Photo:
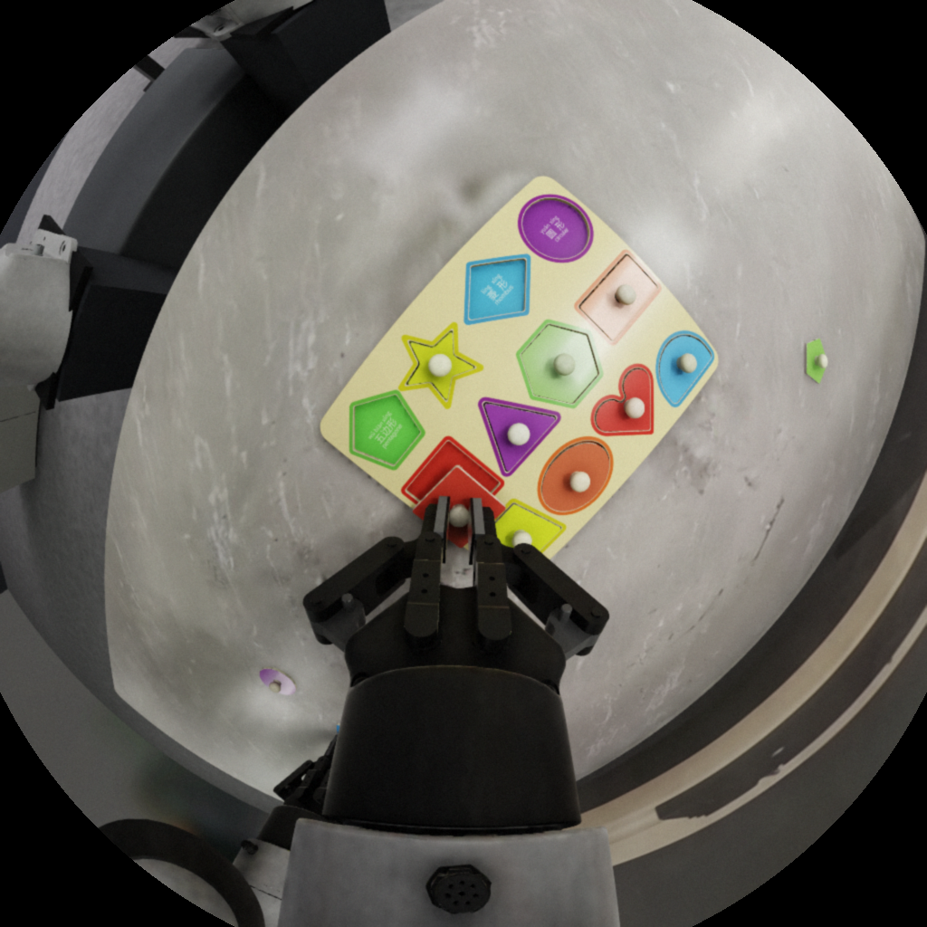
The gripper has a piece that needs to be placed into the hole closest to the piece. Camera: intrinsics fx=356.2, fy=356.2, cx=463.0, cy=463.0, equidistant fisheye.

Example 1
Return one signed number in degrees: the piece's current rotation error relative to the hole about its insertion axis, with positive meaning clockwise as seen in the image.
2

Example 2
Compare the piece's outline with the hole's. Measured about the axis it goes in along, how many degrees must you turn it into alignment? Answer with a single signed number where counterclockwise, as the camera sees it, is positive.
+2 degrees

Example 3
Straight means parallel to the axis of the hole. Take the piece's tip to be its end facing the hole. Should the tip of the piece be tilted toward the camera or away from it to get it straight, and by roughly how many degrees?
Away from the camera, 7°

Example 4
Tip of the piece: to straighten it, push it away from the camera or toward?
Away

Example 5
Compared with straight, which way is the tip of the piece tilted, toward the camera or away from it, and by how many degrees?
Toward the camera, 7°

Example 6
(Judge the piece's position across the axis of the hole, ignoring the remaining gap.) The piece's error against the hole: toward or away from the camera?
Away

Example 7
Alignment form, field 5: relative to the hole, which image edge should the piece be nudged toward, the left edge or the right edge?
Left edge
